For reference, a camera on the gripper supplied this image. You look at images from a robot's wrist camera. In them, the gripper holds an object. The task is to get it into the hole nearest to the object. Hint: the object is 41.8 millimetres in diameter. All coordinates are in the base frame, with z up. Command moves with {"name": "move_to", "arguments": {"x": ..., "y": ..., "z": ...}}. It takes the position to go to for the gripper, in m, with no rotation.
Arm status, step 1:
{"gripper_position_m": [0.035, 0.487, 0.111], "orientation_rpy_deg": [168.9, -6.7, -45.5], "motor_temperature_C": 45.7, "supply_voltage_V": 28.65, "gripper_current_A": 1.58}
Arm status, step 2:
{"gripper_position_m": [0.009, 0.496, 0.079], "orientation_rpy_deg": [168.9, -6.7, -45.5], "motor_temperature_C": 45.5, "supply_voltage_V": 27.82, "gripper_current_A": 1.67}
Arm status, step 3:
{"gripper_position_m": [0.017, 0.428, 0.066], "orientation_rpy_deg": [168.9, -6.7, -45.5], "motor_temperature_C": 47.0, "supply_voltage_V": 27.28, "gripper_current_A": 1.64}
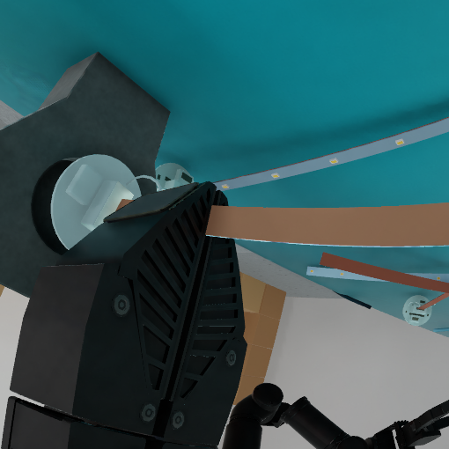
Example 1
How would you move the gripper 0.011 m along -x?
{"name": "move_to", "arguments": {"x": 0.006, "y": 0.428, "z": 0.066}}
